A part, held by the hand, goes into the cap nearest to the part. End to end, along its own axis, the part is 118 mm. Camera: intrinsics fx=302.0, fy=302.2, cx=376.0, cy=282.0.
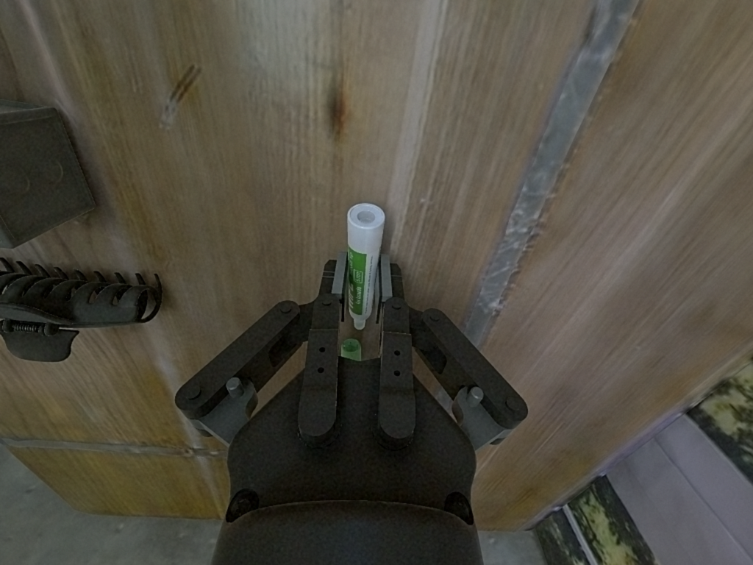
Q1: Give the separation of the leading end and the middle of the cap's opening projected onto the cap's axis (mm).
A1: 13.8 mm
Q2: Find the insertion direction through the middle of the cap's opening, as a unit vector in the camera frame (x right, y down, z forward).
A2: [-0.05, 0.81, 0.58]
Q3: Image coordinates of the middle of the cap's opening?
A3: (351, 345)
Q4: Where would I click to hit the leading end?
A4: (358, 329)
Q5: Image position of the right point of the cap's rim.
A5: (359, 345)
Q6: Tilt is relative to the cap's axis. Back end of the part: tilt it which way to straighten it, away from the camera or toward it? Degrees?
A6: Away from the camera, 18°
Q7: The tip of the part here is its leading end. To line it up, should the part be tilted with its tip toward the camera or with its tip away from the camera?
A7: Tilt it 18° with its tip toward the camera.
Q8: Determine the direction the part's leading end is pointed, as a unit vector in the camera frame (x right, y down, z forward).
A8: [-0.08, 0.59, 0.80]
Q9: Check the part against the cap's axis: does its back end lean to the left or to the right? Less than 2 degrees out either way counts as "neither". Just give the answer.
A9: neither
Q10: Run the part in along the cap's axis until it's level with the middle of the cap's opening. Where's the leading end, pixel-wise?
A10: (357, 341)
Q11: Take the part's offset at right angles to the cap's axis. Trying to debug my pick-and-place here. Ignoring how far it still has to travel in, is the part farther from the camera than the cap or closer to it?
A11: Farther
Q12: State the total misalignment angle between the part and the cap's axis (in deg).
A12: 18 degrees
